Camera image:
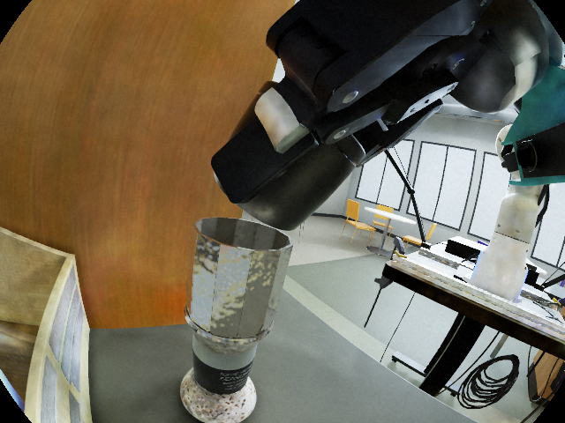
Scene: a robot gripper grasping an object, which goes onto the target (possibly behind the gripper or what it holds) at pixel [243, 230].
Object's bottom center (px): (256, 197)
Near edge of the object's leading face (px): (248, 215)
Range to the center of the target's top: 11.1 cm
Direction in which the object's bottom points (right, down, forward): [-0.58, 0.76, 0.29]
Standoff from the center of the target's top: 1.6 cm
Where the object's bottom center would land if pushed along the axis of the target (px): (250, 227)

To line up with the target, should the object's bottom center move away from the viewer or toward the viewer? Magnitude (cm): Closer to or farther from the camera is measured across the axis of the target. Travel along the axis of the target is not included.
0.8 cm toward

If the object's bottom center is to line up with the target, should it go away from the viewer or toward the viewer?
Toward

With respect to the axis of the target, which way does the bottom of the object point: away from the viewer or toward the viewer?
Away

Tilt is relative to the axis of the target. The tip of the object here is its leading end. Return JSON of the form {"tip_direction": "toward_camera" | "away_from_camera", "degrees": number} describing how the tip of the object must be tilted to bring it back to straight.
{"tip_direction": "toward_camera", "degrees": 12}

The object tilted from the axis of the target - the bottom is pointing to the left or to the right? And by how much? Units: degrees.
22 degrees left

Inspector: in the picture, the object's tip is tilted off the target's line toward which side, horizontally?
Left
